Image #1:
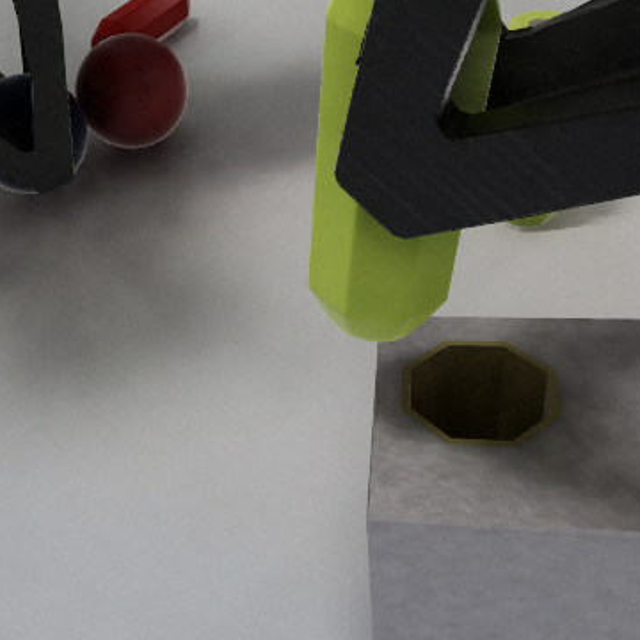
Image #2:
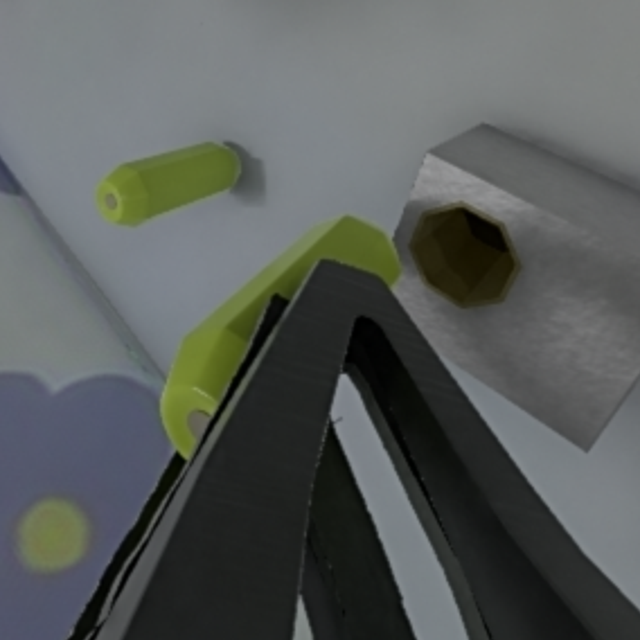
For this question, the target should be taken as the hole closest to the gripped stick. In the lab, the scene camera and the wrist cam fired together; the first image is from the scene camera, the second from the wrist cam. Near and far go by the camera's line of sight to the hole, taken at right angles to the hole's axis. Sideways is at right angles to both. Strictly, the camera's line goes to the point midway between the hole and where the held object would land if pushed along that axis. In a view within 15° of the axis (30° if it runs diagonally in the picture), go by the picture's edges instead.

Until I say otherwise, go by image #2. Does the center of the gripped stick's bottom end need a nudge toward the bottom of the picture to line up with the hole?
Yes

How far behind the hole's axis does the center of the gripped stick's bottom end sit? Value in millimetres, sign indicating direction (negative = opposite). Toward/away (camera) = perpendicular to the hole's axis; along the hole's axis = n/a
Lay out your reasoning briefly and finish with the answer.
Image #2: leading end at (364, 248), hole at (461, 255)
Image #1: leading end at (372, 312), hole at (478, 389)
Let g be the gap along the axis, d the offset away from image #2's camera, and s the offset downward in image #2
s ≈ -13.5 mm
In image #2 it looks 12.1 mm out along the axis: 0.49 g + 0.87 d + 0.1 s = 12.1
In image #1 it looks 9.7 mm out along the axis: 0.72 g - 0.66 d - 0.22 s = 9.7
Solving: g = 15.5 mm, d = 6.7 mm
=> 6.7

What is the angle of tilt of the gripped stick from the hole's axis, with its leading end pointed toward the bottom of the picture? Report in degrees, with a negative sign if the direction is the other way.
-8

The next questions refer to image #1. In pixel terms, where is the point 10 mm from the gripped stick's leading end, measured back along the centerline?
(380, 257)

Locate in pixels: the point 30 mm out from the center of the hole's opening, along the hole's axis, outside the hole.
(487, 222)

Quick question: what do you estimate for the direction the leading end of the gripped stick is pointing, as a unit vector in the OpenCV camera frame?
[0.03, 0.77, 0.64]

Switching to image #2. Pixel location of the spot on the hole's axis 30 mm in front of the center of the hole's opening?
(399, 319)

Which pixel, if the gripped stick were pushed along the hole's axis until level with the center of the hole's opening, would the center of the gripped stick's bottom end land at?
(398, 224)

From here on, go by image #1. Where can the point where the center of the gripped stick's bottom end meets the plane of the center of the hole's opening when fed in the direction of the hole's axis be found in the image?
(376, 391)
